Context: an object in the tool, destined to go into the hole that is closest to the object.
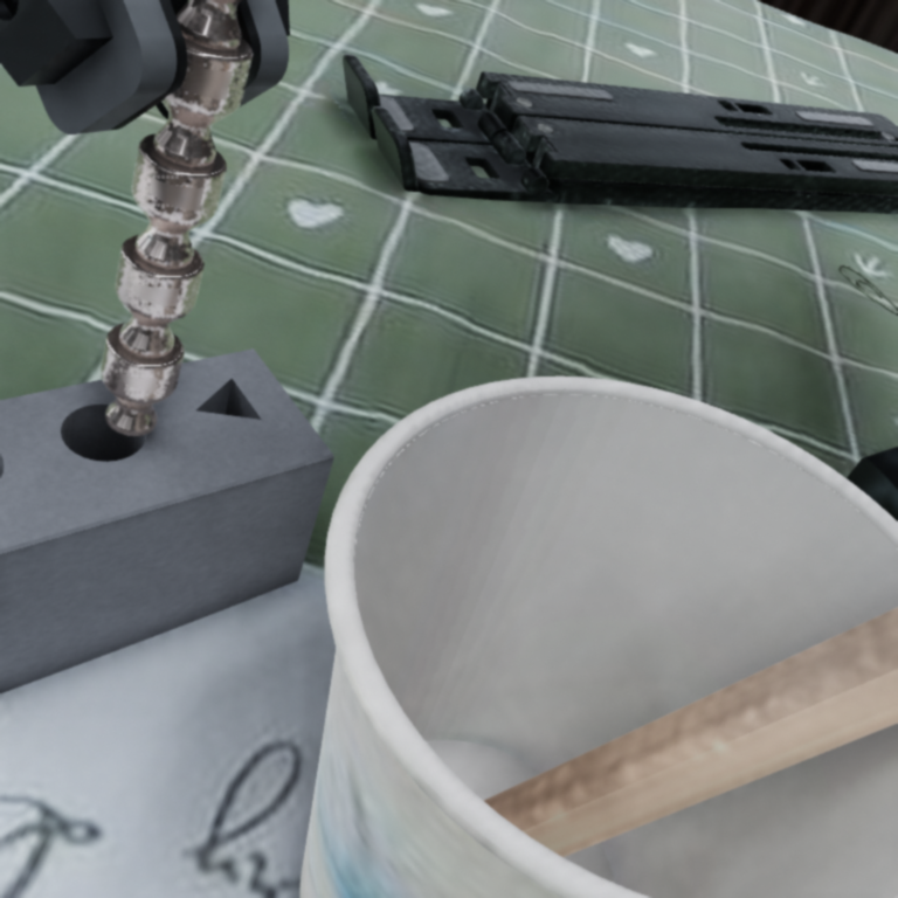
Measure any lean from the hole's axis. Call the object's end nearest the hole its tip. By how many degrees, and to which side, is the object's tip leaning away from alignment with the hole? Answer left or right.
4.4 degrees, left
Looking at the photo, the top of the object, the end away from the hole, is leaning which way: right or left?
right
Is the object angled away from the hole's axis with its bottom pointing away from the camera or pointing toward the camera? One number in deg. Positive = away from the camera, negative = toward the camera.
-3.6
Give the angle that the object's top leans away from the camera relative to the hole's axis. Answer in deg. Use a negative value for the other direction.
3.6
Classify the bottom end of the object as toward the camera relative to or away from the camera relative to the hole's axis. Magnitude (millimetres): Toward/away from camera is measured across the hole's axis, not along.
Away, 0.5 mm
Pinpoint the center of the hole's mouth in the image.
(104, 432)
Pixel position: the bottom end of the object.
(130, 421)
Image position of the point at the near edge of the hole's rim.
(101, 461)
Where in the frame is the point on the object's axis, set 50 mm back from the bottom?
(187, 135)
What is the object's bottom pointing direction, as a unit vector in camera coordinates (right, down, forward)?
[-0.34, 0.73, 0.59]
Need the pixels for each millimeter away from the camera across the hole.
4.4
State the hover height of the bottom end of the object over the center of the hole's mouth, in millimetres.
2.5 mm
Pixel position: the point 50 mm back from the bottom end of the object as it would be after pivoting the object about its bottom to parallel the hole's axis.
(156, 140)
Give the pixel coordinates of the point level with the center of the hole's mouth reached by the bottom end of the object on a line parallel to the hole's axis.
(129, 432)
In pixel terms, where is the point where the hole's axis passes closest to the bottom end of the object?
(105, 421)
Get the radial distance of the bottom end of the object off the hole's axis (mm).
3.9 mm
